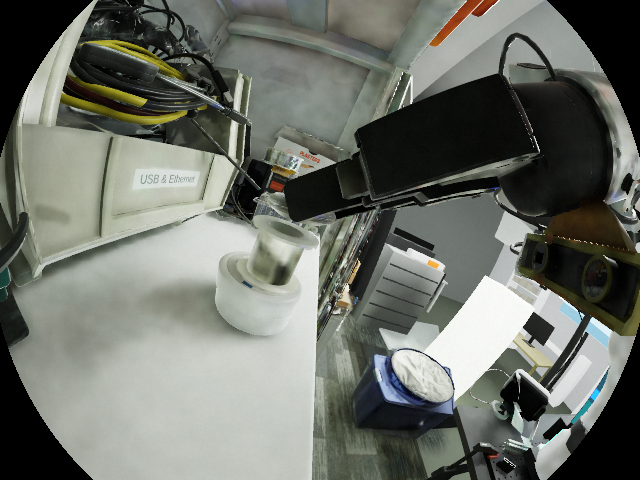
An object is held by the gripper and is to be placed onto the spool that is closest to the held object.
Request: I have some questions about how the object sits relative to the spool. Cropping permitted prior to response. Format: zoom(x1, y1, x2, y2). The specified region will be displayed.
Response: zoom(230, 180, 380, 330)
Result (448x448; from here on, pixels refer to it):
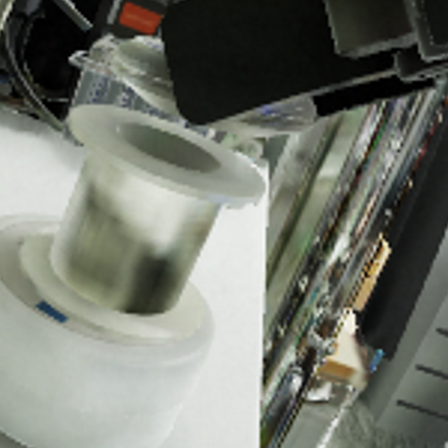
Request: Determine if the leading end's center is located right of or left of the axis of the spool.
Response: right
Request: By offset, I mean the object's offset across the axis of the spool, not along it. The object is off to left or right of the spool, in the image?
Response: Right
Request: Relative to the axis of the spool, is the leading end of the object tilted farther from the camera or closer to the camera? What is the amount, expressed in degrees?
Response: closer, 1°
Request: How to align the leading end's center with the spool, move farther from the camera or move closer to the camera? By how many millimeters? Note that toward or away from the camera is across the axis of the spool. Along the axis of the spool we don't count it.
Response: Can't tell exactly from this view: somewhere between 7.0 mm closer and 4.0 mm farther. A closer look or another angle would help.
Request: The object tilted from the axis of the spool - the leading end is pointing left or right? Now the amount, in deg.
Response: right, 4°
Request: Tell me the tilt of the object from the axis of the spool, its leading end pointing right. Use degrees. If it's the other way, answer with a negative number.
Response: +4
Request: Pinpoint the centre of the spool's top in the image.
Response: [168, 145]
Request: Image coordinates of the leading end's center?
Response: [205, 114]
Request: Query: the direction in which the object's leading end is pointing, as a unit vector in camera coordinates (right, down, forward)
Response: [-0.31, 0.92, 0.23]
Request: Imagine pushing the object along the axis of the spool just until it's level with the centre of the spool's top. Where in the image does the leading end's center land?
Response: [192, 148]
